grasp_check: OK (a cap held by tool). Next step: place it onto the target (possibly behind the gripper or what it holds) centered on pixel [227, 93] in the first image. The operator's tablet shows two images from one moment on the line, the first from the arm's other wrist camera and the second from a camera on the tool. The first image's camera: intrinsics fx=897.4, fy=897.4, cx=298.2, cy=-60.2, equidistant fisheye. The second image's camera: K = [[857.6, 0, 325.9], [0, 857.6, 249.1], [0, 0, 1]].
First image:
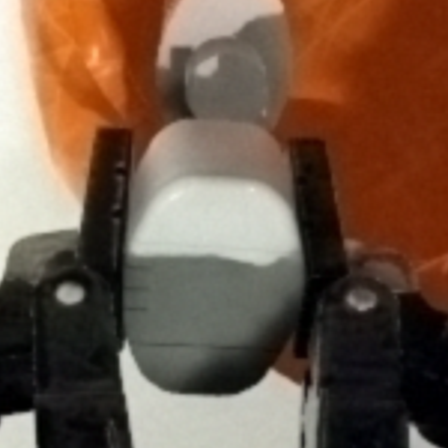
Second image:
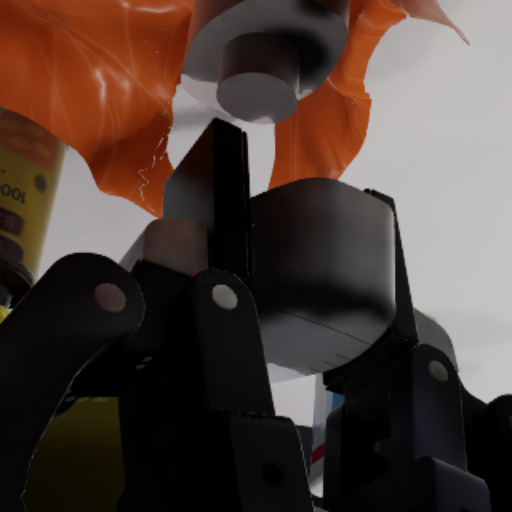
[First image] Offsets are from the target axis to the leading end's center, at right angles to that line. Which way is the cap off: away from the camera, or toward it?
away

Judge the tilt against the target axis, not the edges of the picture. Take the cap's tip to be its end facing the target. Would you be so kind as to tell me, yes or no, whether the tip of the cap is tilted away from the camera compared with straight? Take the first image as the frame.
No

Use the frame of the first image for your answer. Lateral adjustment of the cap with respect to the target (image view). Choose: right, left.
Right

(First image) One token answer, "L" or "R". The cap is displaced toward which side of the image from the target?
L

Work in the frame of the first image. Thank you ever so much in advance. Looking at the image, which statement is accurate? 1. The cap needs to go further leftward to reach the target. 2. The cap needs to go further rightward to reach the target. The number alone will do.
2
